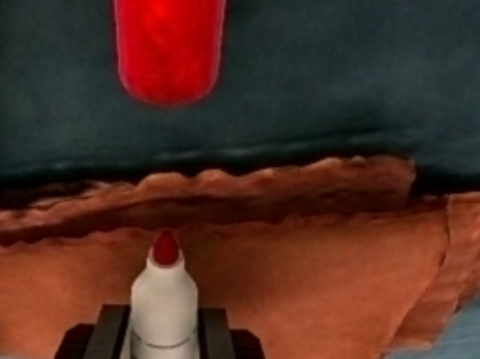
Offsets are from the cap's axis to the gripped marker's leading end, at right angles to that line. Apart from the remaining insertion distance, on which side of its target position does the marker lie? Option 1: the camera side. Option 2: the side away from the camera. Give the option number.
1
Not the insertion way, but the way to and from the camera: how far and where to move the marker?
8.1 mm farther from the camera
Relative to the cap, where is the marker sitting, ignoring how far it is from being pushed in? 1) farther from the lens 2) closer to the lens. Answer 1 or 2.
2
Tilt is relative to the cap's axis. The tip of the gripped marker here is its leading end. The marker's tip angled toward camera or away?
away
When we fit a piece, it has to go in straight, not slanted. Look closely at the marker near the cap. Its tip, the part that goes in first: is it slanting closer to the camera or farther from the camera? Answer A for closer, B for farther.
B
